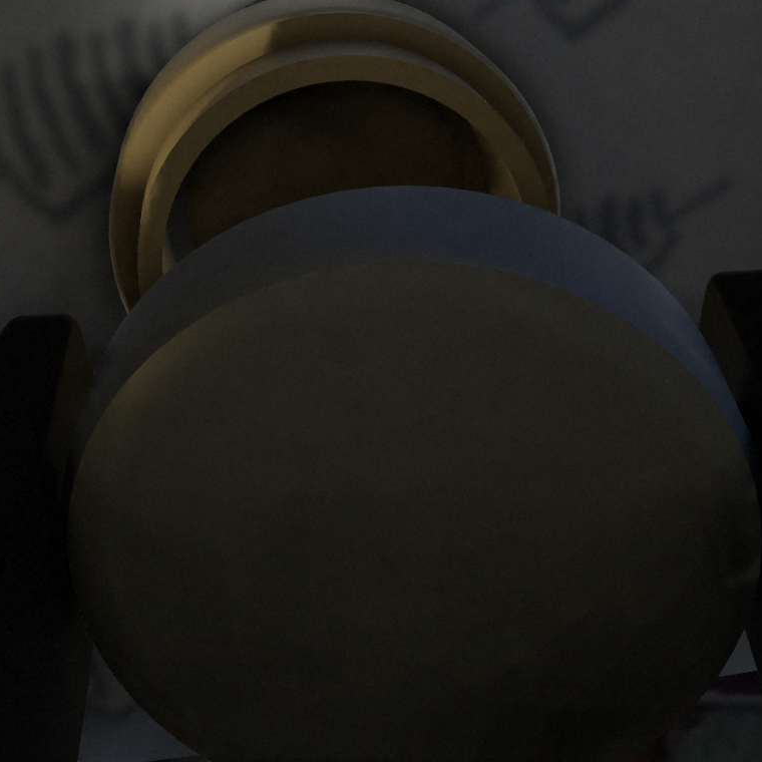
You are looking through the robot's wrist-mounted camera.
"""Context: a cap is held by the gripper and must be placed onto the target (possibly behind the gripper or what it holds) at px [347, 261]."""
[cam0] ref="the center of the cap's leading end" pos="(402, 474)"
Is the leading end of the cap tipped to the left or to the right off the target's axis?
right

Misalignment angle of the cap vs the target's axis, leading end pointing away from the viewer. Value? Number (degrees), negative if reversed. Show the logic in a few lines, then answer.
If it were straight, the cap would be seen about 30° from end-on
It's seen about 37° from end-on
Its rear end leans 37 - 30 = 7° away from the viewer, so its leading end points toward the viewer
Answer: -7

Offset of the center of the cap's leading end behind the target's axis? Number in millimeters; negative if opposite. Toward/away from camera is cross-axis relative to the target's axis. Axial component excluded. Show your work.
Leading end at (402, 474), target at (347, 261)
Gap along the axis ≈ 27.2 mm
Pushed straight on, it lands at (350, 308)
Its miss has a component of 45.6 px away from the viewer
Scale that way ≈ 11.64 px/mm
Offset = 45.6 / 11.64 = 3.9 mm
Answer: 3.9

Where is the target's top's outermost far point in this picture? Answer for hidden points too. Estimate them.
(406, 443)

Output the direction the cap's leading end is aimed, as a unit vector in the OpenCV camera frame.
[0.06, -0.38, 0.92]

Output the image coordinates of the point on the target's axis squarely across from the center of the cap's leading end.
(398, 413)

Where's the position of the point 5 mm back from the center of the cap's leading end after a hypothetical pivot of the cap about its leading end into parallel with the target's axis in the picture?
(416, 517)

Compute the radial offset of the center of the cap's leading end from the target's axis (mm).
4.0
